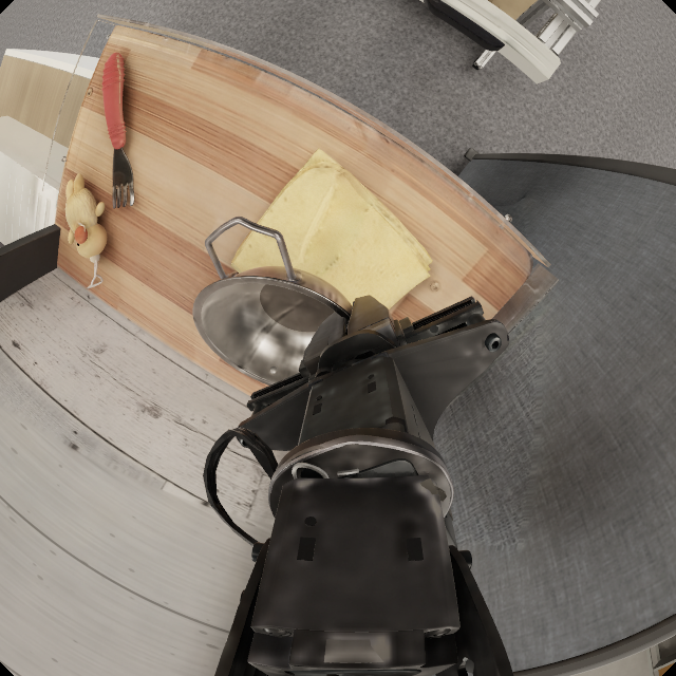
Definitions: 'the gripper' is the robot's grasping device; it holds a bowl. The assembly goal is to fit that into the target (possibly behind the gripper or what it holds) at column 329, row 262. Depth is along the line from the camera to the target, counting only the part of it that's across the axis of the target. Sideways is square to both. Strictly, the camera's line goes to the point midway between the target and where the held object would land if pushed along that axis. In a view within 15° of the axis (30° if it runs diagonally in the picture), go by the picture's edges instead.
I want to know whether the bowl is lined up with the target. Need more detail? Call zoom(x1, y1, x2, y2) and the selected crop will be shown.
zoom(130, 60, 470, 400)
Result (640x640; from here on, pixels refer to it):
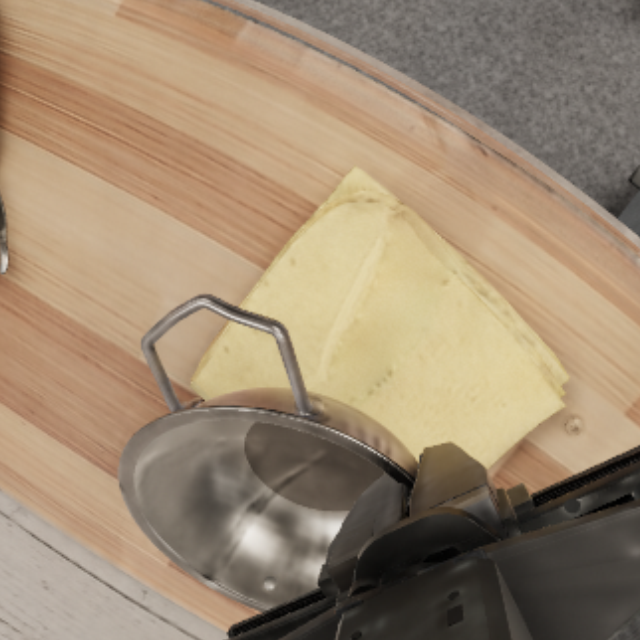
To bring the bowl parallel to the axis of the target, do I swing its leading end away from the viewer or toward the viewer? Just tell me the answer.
Away
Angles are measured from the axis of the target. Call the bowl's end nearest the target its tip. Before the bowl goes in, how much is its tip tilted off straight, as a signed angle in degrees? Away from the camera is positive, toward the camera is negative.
-21.4°
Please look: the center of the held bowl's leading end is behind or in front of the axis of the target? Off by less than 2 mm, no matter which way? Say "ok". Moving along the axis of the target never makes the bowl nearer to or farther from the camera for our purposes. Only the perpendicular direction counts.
Behind
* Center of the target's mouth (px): (374, 379)
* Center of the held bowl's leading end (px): (312, 461)
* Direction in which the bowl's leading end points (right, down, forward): [0.20, -0.78, 0.59]
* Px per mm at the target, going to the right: 2.7
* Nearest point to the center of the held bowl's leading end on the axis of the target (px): (352, 426)
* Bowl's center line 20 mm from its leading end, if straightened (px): (296, 492)
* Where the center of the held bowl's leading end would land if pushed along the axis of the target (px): (341, 409)
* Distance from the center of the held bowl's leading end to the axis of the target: 17.5 mm
